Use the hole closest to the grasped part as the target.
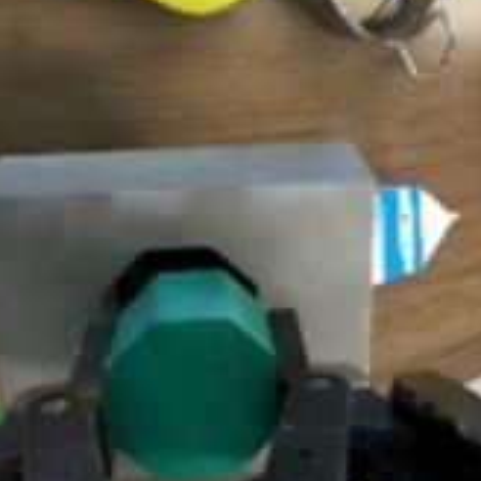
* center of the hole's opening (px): (182, 320)
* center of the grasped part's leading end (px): (194, 340)
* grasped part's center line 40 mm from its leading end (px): (193, 406)
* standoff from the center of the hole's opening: 3.8 mm
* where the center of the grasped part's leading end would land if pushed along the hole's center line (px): (194, 334)
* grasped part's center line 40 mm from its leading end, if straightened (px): (189, 423)
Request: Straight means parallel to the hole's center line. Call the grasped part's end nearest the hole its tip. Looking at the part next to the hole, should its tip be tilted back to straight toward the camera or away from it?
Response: Its tip should be tilted back toward the camera.
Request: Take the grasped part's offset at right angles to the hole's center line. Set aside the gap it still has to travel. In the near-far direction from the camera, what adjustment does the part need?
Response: Move it nearer the camera.
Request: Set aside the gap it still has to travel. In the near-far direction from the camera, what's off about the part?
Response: It's too far from the camera.
